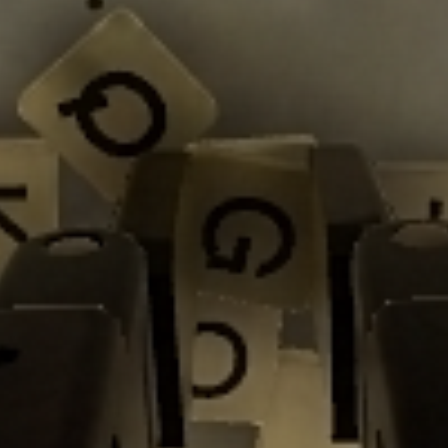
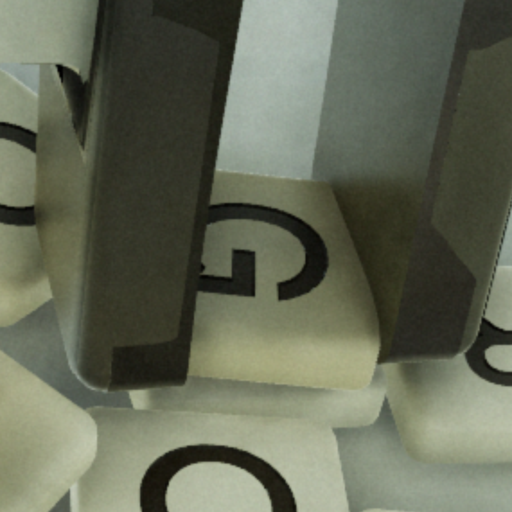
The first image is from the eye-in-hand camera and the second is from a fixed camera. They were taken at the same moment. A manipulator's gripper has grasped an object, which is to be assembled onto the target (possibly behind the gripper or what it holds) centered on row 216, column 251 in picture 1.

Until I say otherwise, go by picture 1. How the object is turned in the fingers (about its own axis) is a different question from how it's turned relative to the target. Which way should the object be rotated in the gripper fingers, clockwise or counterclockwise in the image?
Counterclockwise

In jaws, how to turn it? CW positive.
-13°

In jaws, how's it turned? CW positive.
+13°

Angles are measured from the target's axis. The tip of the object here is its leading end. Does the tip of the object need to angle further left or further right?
Further left

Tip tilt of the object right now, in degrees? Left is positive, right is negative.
-4°

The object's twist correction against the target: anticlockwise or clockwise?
The twist correction is anticlockwise.

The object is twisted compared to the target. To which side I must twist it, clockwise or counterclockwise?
Counterclockwise

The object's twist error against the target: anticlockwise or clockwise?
The twist error is clockwise.
